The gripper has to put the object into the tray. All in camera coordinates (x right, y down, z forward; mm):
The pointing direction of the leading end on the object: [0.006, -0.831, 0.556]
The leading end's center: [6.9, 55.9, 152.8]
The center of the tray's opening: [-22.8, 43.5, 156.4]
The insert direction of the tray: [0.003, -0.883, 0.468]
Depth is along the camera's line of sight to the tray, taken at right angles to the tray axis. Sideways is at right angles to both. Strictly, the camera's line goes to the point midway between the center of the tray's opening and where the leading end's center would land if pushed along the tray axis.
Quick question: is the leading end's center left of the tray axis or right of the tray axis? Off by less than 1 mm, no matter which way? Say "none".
Right
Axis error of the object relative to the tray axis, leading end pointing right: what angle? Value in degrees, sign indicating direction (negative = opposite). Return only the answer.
0
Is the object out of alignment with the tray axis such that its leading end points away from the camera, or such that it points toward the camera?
Away
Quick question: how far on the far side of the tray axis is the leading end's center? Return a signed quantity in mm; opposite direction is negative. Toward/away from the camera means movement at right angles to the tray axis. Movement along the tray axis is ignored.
1.1
